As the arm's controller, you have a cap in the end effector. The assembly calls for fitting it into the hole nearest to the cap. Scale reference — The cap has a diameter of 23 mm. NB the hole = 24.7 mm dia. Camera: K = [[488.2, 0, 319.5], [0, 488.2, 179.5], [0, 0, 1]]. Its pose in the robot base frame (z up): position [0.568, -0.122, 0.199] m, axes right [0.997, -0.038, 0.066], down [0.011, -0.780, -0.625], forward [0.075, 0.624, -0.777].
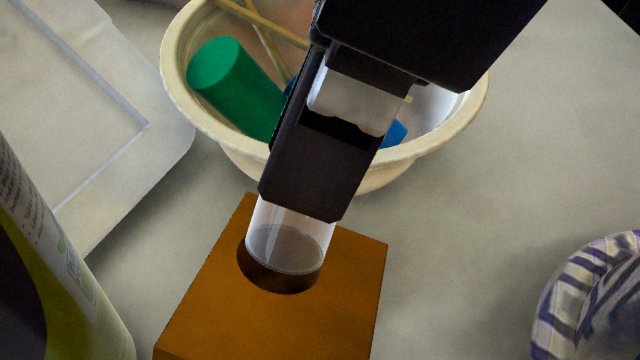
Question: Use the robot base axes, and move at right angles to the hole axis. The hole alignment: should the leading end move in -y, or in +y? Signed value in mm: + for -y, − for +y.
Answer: 2.2
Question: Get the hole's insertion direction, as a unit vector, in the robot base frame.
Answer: [-0.22, -0.21, -0.95]
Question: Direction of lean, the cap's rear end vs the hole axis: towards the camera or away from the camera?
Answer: away
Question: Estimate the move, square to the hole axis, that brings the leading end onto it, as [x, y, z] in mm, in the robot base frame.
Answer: [-0.9, -2.2, 0.7]
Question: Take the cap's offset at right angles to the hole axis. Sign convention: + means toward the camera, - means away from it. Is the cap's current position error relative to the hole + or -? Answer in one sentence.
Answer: The error is -.
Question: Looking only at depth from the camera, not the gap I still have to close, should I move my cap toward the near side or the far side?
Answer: Toward the near side.
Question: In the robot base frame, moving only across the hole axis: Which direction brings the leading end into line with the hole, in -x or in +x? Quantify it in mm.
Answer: -x, 0.9 mm
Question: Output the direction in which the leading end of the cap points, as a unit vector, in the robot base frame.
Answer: [-0.25, -0.39, -0.89]
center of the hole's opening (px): (279, 258)
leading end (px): (284, 247)
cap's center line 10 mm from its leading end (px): (294, 219)
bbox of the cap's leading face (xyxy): [245, 224, 323, 274]
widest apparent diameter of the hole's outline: 87 px
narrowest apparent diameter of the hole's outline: 65 px
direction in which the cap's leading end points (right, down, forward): [-0.29, 0.85, 0.43]
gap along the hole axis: 2.3 mm
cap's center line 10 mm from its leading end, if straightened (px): (293, 223)
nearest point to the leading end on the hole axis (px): (281, 253)
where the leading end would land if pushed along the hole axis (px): (283, 253)
